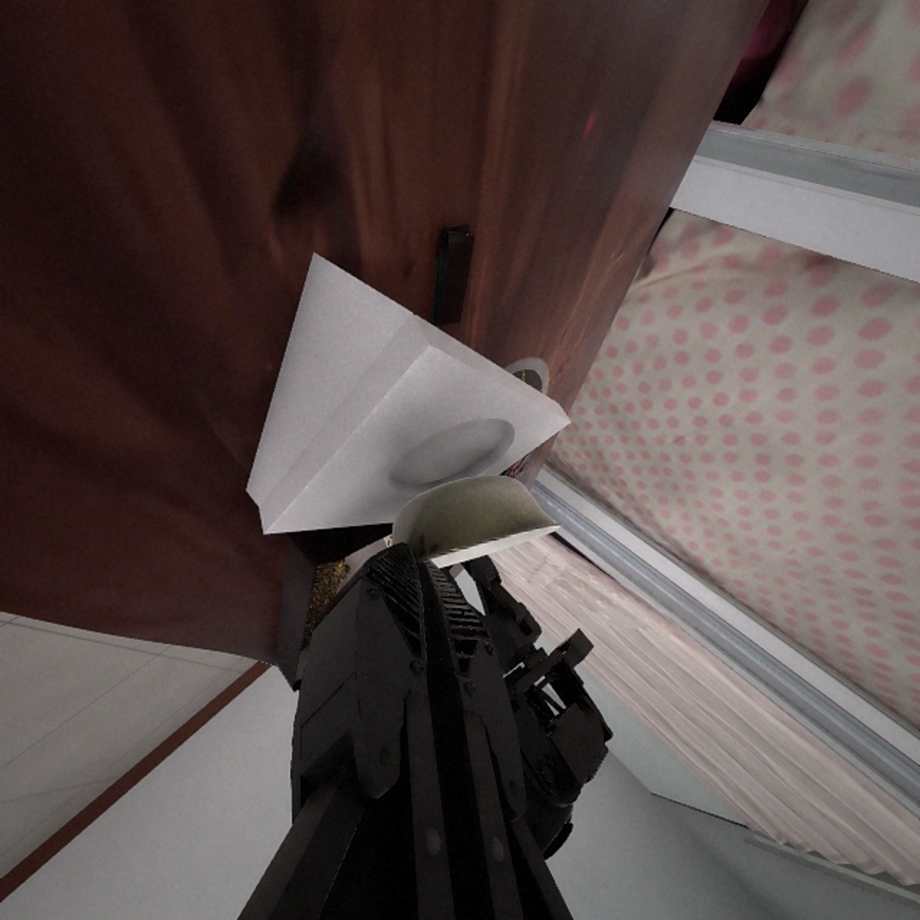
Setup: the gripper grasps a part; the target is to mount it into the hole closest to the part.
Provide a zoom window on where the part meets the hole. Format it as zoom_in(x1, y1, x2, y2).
zoom_in(290, 350, 550, 610)
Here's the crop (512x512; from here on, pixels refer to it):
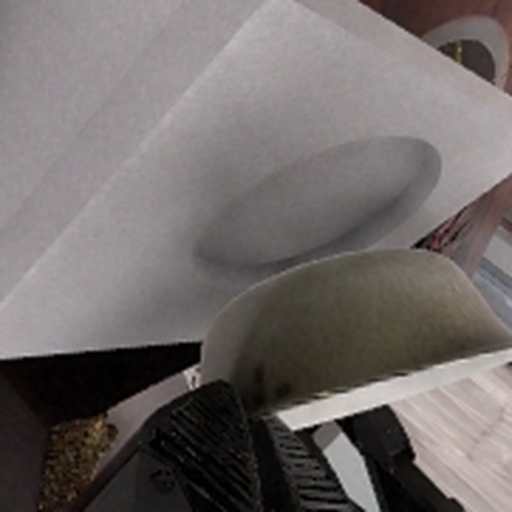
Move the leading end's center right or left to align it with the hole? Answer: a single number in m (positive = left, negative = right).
-0.0070
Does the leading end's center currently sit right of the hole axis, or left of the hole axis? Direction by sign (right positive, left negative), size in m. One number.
-0.0070
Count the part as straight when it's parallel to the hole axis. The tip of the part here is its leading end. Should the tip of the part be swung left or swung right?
It should be swung left.
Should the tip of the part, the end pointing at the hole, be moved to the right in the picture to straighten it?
No
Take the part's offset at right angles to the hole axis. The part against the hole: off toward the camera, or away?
away
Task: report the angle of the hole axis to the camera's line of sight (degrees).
66
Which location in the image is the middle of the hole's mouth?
(321, 222)
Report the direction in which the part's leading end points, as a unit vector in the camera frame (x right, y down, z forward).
[-0.27, -0.90, 0.34]
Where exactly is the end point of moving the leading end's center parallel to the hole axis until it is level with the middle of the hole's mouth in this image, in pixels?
(307, 241)
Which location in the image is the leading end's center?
(325, 279)
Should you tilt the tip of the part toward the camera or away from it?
away
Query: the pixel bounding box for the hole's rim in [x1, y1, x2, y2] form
[192, 136, 442, 289]
